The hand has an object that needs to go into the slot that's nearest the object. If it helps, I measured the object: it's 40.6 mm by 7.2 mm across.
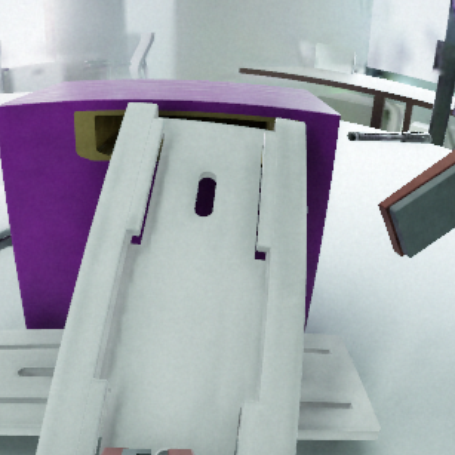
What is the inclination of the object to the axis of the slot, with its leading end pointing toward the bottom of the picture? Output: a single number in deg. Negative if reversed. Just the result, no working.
-31
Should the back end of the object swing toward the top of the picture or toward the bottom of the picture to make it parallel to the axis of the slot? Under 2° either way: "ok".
up
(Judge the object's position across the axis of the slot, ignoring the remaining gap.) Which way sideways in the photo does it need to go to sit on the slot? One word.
left
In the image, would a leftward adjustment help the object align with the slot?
Yes
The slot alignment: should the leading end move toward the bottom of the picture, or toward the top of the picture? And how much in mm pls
down, 6 mm
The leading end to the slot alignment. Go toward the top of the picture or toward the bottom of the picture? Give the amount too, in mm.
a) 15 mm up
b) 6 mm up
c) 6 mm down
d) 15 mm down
c
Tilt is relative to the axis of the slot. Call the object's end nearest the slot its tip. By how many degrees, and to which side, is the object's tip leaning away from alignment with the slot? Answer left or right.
2 degrees, right
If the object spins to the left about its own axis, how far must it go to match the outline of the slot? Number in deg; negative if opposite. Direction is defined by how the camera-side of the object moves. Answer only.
+3
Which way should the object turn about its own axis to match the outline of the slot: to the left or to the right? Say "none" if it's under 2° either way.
left
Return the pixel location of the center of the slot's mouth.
(185, 137)
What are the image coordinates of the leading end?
(216, 118)
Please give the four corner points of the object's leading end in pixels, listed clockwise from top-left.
(128, 101), (305, 121), (300, 141), (130, 121)
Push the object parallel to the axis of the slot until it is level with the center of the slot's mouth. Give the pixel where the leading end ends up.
(216, 117)
